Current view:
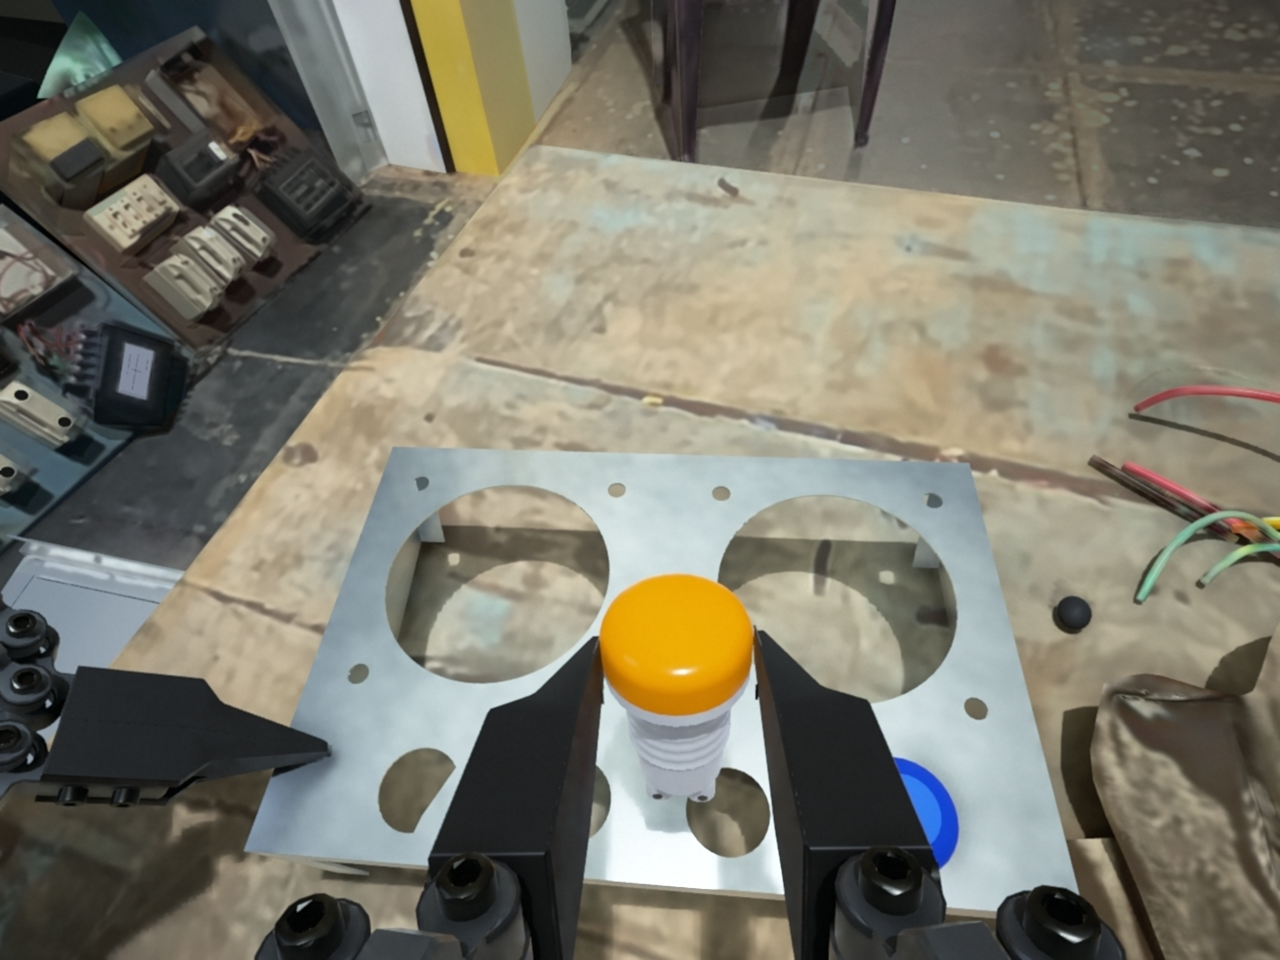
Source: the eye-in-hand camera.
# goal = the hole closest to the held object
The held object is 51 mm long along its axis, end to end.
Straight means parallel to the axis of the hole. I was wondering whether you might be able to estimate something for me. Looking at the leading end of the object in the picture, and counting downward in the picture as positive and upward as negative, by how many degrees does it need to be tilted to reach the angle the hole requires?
-17°

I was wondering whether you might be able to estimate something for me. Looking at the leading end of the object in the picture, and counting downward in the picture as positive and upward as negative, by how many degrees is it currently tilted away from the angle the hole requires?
+17°

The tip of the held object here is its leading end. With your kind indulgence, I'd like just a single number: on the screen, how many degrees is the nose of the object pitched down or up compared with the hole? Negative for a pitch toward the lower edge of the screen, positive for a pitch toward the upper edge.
-17°

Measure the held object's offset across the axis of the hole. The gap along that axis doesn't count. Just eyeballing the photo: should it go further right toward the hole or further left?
It should go further right.

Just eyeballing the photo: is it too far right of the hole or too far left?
It's too far left.

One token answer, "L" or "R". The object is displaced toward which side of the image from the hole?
L

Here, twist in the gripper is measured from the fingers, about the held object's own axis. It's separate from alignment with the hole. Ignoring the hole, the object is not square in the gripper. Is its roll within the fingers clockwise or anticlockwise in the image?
Clockwise

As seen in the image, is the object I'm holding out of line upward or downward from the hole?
downward
